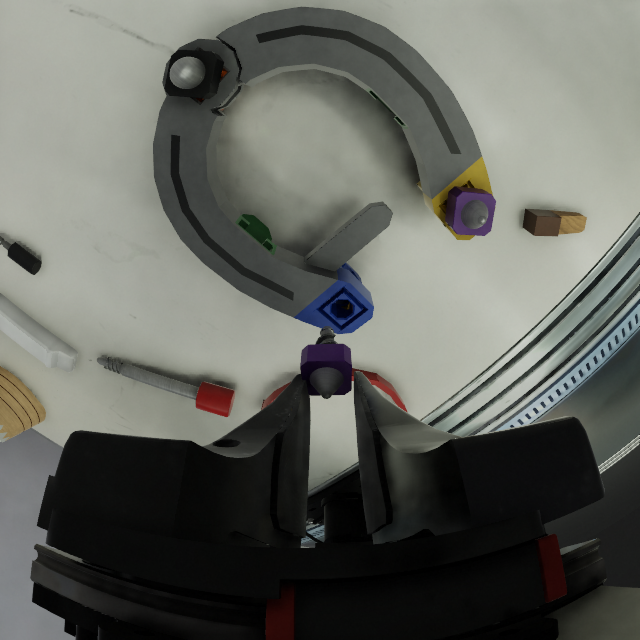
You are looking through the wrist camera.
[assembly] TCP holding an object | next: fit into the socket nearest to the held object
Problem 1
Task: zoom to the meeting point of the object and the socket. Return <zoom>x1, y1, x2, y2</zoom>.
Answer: <zoom>260, 270, 380, 390</zoom>
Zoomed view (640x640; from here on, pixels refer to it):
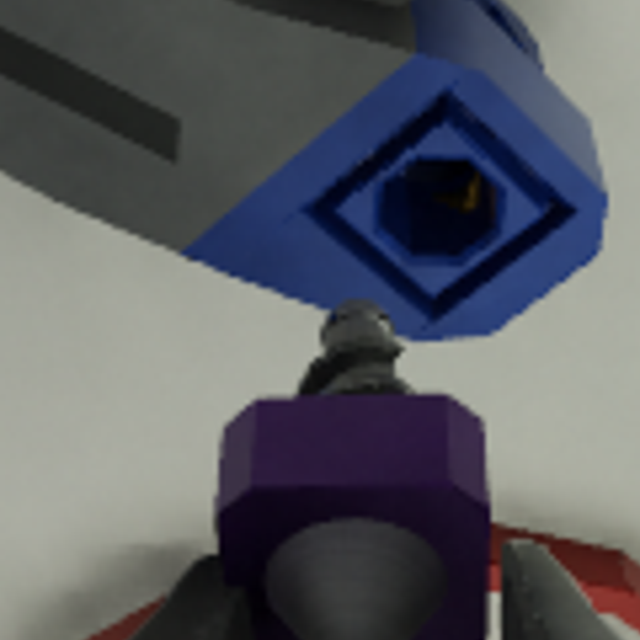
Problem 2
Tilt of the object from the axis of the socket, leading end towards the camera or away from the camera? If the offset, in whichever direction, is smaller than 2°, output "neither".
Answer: neither
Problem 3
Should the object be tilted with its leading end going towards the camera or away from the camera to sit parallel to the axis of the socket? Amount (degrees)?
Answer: 1° away
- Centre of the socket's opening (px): (438, 211)
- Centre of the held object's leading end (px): (358, 318)
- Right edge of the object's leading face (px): (391, 317)
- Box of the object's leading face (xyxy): [324, 292, 391, 344]
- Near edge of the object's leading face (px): (356, 292)
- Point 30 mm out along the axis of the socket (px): (455, 398)
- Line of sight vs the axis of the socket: 33°
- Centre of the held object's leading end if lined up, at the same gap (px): (448, 318)
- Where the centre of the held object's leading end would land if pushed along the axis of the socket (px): (355, 211)
